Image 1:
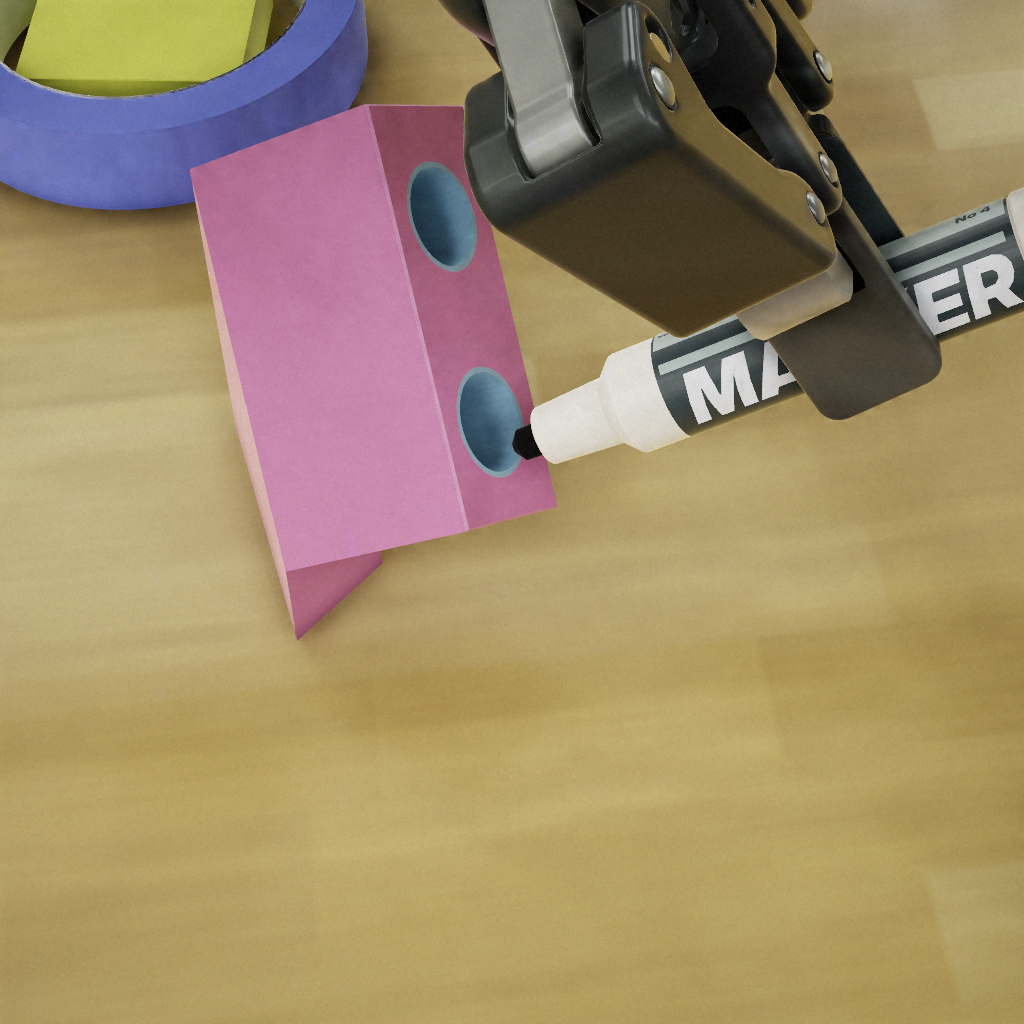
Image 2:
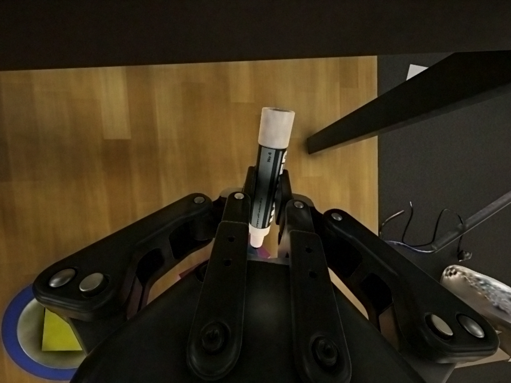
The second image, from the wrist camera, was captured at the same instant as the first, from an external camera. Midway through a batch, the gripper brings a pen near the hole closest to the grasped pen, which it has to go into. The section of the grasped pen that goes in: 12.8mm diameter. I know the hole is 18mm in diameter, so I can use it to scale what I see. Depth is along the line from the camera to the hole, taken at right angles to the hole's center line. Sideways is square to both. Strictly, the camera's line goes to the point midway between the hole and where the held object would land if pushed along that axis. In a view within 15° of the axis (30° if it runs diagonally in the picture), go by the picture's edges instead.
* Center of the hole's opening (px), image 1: (491, 421)
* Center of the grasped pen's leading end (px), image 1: (515, 447)
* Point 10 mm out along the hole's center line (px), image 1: (537, 410)
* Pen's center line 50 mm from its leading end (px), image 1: (776, 347)
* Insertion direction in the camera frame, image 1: [-0.80, 0.18, 0.57]
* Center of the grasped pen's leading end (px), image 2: (255, 247)
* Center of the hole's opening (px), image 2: (248, 252)
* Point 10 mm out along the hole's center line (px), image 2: (252, 245)
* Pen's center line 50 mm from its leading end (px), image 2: (263, 201)
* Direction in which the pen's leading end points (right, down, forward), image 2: [-0.12, 0.86, 0.50]
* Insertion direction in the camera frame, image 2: [-0.35, 0.78, 0.52]
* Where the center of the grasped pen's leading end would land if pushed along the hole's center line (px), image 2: (253, 250)
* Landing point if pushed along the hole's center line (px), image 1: (494, 452)

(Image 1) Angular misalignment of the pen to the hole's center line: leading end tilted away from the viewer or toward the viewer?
Toward

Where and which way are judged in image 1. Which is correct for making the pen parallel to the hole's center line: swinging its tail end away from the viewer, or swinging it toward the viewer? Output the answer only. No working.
Toward

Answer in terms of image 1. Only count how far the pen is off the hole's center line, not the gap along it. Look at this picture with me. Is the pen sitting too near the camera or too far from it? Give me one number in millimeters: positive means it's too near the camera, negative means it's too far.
+1 mm

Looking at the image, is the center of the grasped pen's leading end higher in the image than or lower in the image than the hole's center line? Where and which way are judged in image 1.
Lower

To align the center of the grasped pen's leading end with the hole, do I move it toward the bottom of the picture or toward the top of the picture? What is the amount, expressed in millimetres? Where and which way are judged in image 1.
Up, 5 mm

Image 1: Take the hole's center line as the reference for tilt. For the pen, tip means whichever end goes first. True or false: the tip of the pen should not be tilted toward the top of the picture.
False

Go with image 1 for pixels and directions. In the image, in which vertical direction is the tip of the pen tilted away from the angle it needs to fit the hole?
Down

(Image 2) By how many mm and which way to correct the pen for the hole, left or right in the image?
3 mm left

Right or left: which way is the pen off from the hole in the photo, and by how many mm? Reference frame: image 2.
Right, 3 mm
